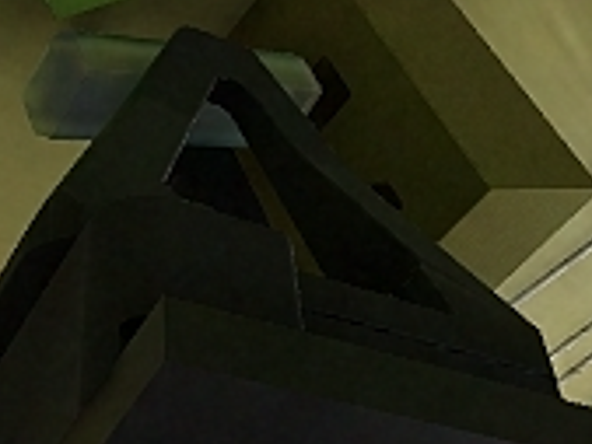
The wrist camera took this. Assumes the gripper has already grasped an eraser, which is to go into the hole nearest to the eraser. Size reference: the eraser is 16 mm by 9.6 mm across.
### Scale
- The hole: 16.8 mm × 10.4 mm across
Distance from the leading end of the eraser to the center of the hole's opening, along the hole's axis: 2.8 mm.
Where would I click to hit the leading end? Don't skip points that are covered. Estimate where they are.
(295, 102)

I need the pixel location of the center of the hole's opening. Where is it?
(311, 104)

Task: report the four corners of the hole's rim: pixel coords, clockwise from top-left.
(324, 53), (353, 94), (298, 156), (272, 114)

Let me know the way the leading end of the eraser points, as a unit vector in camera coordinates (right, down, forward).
[0.76, 0.12, 0.64]

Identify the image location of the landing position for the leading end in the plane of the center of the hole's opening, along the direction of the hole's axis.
(305, 103)

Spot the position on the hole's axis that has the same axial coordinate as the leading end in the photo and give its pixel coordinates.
(301, 103)

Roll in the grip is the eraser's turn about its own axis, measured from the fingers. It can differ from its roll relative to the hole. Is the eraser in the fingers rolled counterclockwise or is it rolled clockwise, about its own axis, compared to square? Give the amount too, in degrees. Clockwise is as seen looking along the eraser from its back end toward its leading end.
Counterclockwise, 1°

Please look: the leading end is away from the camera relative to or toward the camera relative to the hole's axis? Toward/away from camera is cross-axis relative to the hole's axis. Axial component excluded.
Away

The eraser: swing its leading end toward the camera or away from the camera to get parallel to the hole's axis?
Away

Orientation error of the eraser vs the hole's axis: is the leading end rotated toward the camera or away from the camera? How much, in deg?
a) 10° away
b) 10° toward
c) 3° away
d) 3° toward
b
